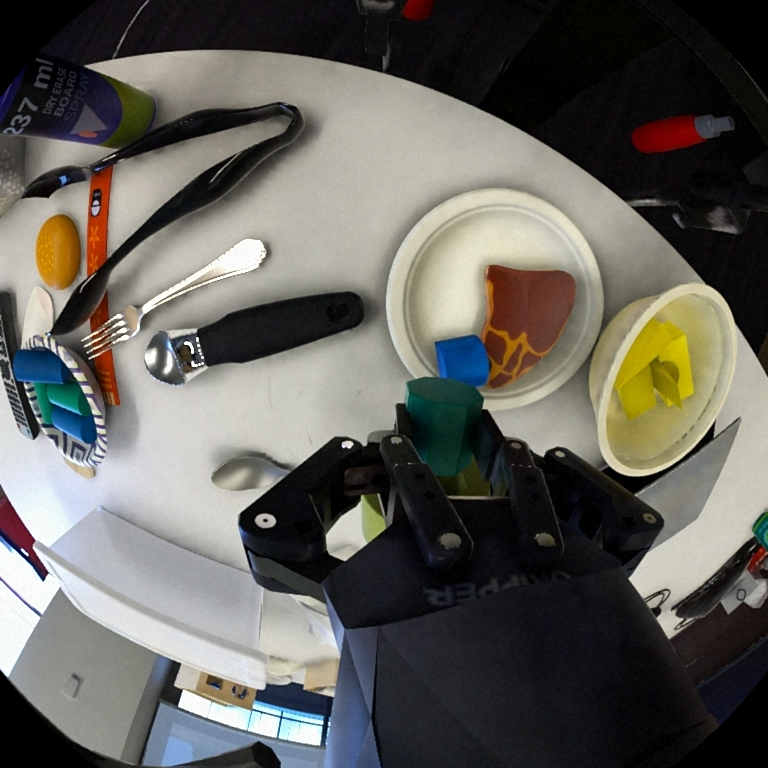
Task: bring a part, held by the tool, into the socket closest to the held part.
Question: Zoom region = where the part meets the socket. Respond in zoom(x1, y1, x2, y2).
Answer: zoom(380, 360, 550, 530)
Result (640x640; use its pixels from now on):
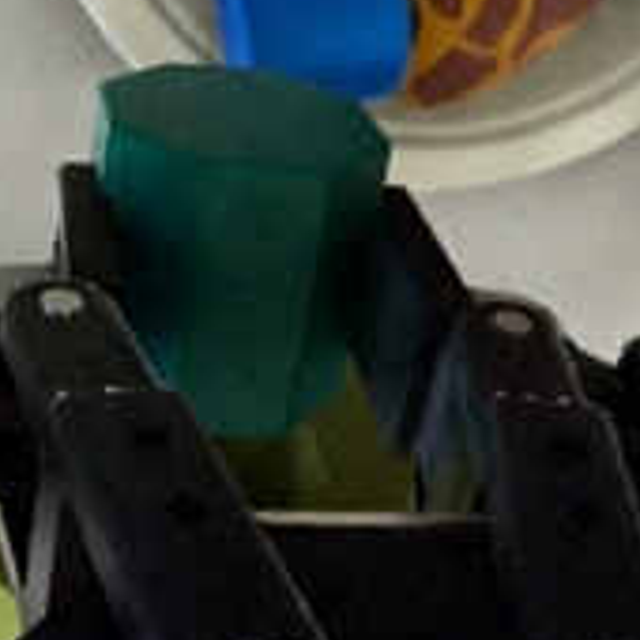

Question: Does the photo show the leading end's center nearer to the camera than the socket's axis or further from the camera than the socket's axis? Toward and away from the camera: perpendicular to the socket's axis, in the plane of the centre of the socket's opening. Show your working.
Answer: Leading end at (204, 364), socket at (190, 448)
Gap along the axis ≈ 18.3 mm
Pushed straight in, it lands at (191, 457)
Its miss has a component of 9.2 px nearer to the camera
Scale that way ≈ 4.19 px/mm
Offset = 9.2 / 4.19 = 2.2 mm
=> nearer

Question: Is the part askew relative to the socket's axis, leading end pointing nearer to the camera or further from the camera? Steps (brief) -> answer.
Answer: Leading end at (204, 364)
30 mm back along its center line: (234, 177)
If it were straight, that would be at (227, 185)
The difference has a component of 9.0 px further from the camera
At about 3.53 px/mm, that's 9.0 / 3.53 = 2.5 mm
Its tail end leans asin(2.5 / 30) = 5° that way, so its leading end points nearer to the camera
=> nearer

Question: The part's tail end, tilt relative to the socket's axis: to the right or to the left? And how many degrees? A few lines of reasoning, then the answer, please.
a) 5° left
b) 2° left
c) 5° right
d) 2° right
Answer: Leading end at (204, 364)
30 mm back along its center line: (234, 177)
If it were straight, that would be at (227, 185)
The difference has a component of 6.2 px to the right
At about 7.4 px/mm, that's 6.2 / 7.4 = 0.8 mm
Its tail end leans asin(0.8 / 30) = 2° that way, so its leading end points to the left
=> d

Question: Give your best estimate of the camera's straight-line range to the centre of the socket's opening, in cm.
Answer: 19.6 cm

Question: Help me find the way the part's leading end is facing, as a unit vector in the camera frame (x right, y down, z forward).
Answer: [-0.07, 0.93, 0.35]

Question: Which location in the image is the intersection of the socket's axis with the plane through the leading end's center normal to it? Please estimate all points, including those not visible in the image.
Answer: (203, 355)

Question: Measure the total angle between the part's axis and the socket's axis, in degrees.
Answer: 5°
